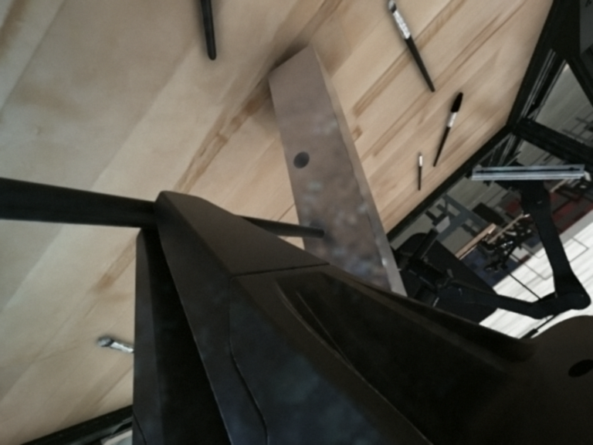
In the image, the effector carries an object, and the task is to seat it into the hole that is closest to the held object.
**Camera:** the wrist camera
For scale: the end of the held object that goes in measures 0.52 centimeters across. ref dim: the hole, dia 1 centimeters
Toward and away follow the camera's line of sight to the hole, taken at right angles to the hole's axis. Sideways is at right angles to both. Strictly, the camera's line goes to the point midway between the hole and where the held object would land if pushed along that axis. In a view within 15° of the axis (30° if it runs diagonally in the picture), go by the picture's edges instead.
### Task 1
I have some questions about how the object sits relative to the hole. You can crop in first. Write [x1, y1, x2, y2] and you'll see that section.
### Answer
[270, 170, 370, 270]
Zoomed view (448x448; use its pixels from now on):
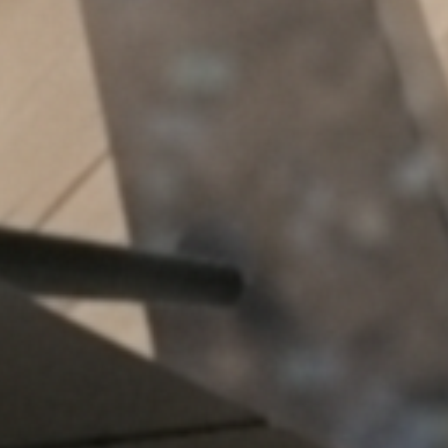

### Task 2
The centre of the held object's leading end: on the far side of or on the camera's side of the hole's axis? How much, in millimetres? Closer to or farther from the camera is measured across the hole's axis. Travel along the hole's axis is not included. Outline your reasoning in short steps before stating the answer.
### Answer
Leading end at (233, 286), hole at (213, 262)
Gap along the axis ≈ 0.6 mm
Pushed straight in, it lands at (236, 287)
Its miss has a component of 31.4 px towards the camera
Scale that way ≈ 8.29 px/mm
Offset = 31.4 / 8.29 = 3.8 mm
So: camera's side, 3.8 mm

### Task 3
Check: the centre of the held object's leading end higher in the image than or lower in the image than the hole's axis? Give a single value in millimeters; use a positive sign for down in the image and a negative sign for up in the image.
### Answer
+1.3

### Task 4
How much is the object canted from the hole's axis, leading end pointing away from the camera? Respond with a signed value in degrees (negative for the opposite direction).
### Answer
-1

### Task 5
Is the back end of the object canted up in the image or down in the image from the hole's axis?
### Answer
down

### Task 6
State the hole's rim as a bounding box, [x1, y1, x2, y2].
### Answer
[172, 217, 257, 307]

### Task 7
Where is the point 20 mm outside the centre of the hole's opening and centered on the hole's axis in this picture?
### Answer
(126, 215)

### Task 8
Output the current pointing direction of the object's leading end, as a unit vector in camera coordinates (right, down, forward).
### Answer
[0.56, 0.09, 0.82]

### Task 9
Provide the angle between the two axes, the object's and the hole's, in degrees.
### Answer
10°
